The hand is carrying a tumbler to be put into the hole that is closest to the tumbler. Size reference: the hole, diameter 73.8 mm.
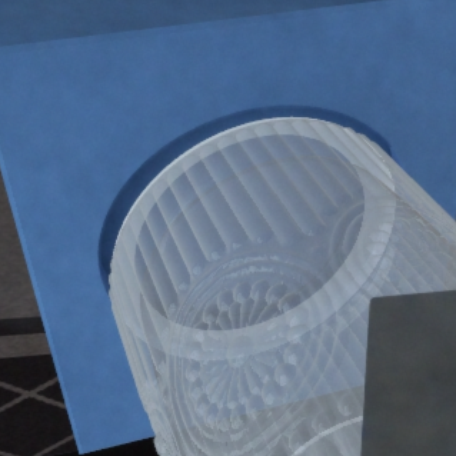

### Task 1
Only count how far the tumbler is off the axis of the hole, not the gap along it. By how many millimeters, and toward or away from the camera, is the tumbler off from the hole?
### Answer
7 mm toward the camera.
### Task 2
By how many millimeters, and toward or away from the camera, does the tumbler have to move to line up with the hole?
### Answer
7 mm away from the camera.
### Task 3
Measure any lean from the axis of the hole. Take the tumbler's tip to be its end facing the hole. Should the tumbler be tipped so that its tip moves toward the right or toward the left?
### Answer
Its tip should move toward the right.
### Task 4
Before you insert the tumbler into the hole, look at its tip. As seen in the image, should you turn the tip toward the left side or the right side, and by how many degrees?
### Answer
The right side, 7 degrees
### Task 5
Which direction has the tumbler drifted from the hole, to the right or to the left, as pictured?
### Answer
It has drifted to the left.
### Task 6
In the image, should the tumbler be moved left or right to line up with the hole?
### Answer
Right
